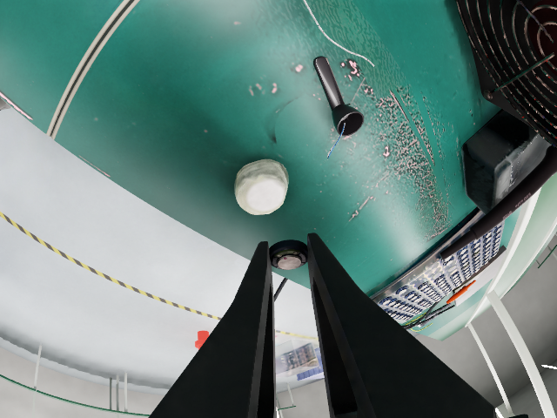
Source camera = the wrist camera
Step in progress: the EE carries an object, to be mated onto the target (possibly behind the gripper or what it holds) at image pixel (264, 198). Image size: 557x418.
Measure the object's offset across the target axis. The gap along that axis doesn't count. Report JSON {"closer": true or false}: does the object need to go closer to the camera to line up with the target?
{"closer": true}

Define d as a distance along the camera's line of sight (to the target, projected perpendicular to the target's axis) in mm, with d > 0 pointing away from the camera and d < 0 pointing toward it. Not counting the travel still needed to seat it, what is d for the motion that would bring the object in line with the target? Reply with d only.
-4.6

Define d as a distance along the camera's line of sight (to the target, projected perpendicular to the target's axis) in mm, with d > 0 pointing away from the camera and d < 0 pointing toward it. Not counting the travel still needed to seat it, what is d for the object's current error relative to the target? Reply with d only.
4.6

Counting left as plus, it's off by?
-3.2 mm

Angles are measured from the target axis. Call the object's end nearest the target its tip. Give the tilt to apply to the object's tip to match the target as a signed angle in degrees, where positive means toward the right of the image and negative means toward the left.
-9°

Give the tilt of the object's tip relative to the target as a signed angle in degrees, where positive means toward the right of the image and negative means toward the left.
+9°

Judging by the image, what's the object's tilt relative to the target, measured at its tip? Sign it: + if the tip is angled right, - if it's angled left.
9°
